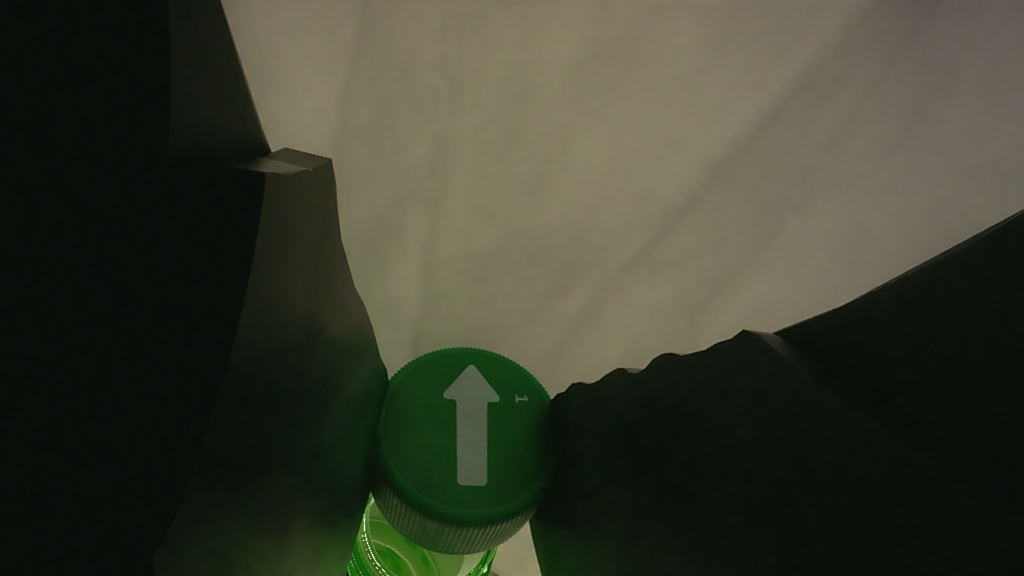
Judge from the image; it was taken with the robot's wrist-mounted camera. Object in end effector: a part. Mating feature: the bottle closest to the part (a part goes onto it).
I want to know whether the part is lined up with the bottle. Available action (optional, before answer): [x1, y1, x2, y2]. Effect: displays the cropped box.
[270, 236, 610, 576]
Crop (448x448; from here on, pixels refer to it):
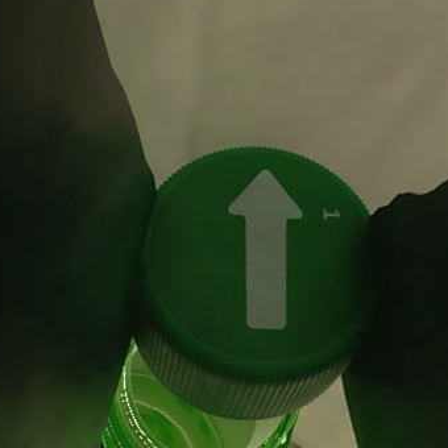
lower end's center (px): (249, 292)
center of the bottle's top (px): (216, 365)
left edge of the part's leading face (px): (130, 282)
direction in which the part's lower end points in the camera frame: [-0.23, 0.69, 0.68]
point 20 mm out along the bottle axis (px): (259, 308)
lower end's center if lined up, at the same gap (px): (233, 342)
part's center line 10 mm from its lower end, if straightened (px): (272, 259)
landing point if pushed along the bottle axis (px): (231, 317)

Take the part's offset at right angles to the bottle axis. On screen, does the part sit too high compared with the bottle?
Yes

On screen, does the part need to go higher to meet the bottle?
No

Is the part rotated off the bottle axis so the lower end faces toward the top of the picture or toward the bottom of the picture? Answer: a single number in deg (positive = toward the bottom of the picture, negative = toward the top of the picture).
3

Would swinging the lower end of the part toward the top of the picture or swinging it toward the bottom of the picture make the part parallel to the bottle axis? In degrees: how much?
3° up

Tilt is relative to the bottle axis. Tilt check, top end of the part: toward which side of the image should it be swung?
Right

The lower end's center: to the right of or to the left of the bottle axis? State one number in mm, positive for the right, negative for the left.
1.5
